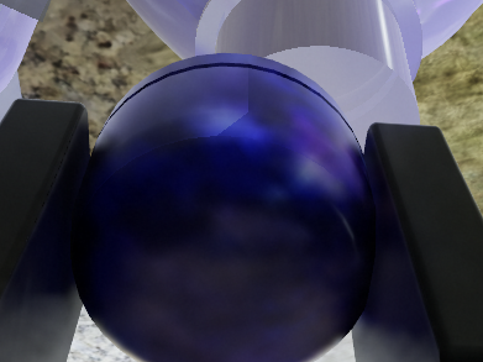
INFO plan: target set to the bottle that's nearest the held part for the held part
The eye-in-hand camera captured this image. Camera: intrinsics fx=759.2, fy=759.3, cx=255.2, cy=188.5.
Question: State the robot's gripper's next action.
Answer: Tilt the held part's back end 15° to the far side, pivoting on its leading end. Move the held part 10.1 mm right and 0.7 mm to the far side. Then push it straight on.
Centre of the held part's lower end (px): x=228, y=180
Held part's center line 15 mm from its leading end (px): x=225, y=254
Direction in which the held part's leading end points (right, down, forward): [-0.01, -0.49, 0.87]
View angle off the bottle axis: 40°
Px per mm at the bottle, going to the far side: 6.2
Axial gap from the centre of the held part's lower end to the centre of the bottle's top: 8.9 mm
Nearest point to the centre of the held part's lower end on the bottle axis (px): x=316, y=185
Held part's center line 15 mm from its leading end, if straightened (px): x=222, y=283
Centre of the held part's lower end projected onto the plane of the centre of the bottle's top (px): x=231, y=130
